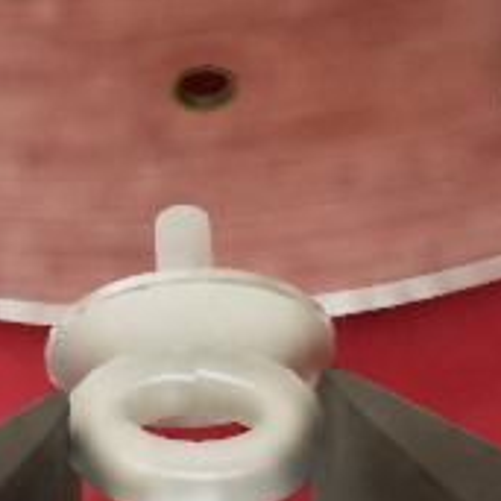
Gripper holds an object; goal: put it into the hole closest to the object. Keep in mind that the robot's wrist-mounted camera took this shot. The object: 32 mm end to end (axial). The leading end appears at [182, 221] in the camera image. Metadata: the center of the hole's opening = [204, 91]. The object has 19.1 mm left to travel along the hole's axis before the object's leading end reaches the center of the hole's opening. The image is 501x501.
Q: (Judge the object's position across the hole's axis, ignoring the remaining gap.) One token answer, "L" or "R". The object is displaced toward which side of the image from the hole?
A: L

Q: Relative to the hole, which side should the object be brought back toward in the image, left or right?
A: Right

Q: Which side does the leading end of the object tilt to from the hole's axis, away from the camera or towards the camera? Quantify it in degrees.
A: Away, 5°

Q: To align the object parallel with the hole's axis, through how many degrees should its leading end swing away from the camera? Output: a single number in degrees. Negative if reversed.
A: -5

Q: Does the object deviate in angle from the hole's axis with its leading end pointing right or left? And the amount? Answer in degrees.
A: Left, 1°

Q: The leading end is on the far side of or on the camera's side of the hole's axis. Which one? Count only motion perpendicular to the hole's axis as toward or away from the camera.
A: Camera's side

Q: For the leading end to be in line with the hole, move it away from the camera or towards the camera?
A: Away
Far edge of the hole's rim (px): [204, 109]
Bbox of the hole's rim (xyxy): [177, 73, 231, 108]
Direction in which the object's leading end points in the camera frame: [-0.02, -0.82, 0.57]
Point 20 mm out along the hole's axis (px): [211, 241]
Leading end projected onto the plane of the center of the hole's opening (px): [177, 77]
